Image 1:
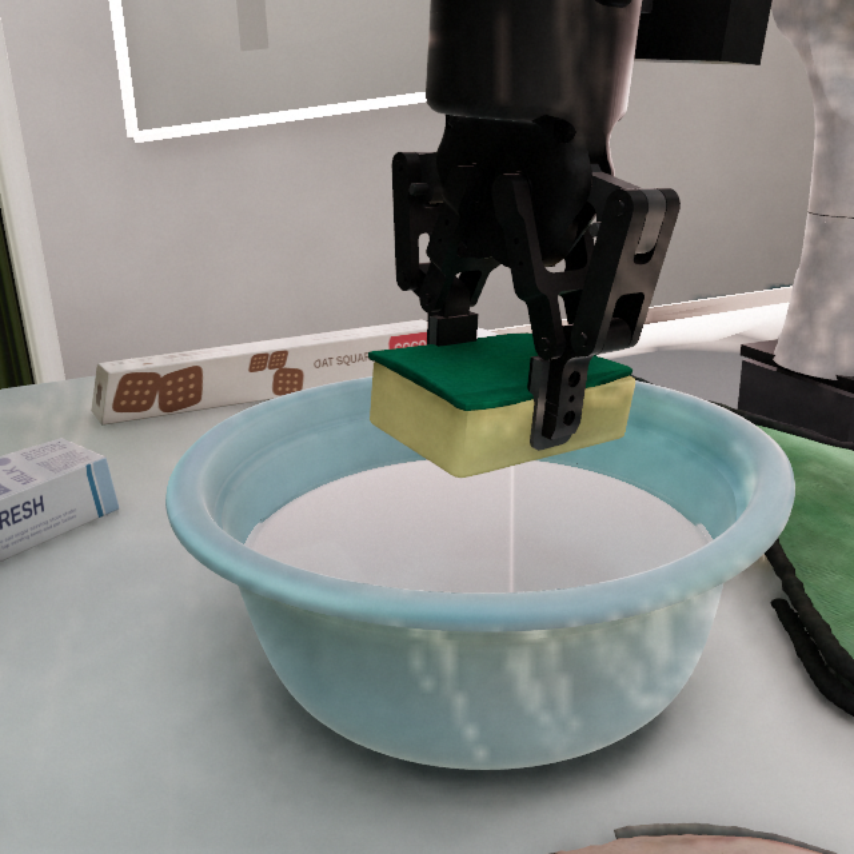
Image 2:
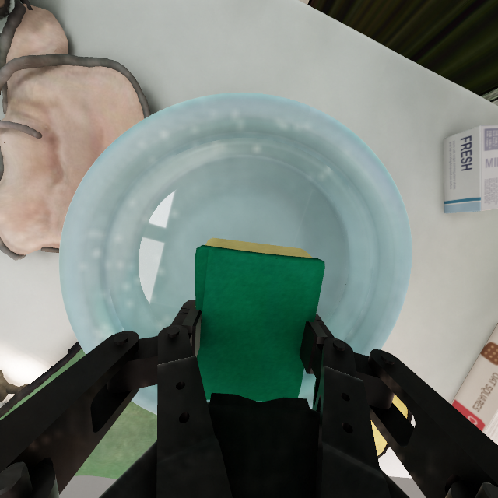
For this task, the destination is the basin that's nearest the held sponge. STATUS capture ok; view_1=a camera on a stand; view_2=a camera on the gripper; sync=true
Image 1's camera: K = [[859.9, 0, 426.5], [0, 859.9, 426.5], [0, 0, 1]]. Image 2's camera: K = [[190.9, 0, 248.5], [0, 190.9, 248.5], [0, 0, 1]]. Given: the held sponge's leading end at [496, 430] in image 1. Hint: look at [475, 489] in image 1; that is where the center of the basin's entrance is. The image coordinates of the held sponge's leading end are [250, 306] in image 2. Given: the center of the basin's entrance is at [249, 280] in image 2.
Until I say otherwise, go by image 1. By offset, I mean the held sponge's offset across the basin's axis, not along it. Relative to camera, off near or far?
Far

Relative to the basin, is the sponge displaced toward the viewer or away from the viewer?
Away from the viewer

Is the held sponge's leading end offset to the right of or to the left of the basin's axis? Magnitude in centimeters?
right, 0.9 cm

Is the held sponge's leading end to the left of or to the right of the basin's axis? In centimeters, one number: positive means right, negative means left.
0.9

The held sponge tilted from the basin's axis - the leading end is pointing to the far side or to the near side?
far side

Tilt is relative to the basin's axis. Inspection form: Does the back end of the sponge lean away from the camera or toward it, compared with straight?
The back end leans 2° toward the camera.
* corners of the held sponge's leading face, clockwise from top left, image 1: [362, 422], [524, 391], [627, 438], [458, 481]
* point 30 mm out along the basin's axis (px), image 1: [475, 424]
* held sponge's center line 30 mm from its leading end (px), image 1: [504, 364]
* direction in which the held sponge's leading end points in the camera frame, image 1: [-0.09, 0.93, 0.37]
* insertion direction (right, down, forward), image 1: [0.03, 0.94, 0.34]
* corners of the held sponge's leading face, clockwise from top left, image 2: [207, 236], [307, 246], [285, 364], [201, 358]
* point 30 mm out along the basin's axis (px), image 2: [254, 296]
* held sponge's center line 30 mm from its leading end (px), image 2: [250, 336]
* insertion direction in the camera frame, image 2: [-0.11, -0.20, 0.97]
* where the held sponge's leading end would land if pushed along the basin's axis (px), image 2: [246, 292]
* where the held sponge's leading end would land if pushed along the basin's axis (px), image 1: [496, 483]
